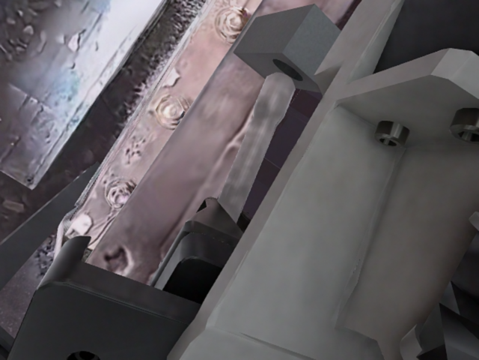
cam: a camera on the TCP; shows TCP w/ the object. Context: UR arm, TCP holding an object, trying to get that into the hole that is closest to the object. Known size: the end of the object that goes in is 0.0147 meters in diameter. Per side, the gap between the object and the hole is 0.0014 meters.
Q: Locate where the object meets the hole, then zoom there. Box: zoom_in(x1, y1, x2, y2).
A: zoom_in(170, 10, 330, 170)
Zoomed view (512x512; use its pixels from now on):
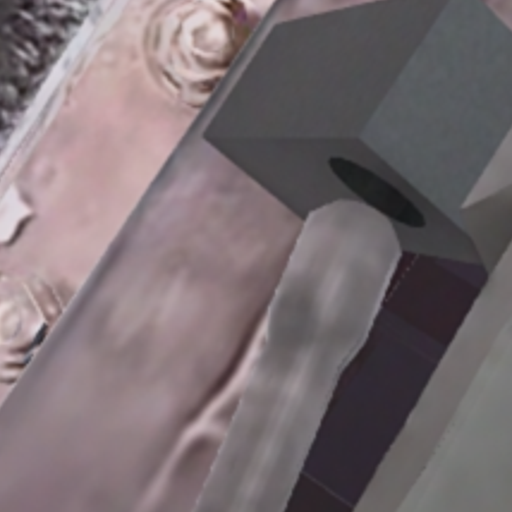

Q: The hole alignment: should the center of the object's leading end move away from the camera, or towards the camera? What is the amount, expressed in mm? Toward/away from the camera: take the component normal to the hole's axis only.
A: 4.1 mm away

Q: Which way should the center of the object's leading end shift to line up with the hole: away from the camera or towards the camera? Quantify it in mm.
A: 4.1 mm away

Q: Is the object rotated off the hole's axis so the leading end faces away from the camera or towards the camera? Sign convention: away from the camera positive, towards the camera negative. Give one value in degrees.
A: 14

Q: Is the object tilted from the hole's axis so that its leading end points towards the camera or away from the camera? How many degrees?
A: 14 degrees away

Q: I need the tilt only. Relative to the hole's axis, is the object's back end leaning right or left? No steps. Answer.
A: right

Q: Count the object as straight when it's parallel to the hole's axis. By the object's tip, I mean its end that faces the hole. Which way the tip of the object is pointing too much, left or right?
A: It points too much to the left.

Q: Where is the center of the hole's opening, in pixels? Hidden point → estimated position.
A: (376, 193)

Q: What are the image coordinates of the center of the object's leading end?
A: (361, 218)

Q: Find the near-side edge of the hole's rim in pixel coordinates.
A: (385, 180)

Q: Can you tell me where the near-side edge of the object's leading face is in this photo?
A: (370, 201)

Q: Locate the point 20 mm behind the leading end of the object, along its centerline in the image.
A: (310, 338)

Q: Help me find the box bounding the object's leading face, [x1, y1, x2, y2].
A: [322, 194, 400, 241]

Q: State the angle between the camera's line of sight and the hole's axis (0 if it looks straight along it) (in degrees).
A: 77

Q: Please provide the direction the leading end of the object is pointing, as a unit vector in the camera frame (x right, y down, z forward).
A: [0.38, -0.91, 0.15]

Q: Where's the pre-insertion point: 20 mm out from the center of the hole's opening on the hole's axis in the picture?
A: (302, 303)

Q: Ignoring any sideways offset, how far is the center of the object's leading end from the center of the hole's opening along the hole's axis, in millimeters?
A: 5.4 mm

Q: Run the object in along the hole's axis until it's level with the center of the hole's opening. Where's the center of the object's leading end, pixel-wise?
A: (381, 188)
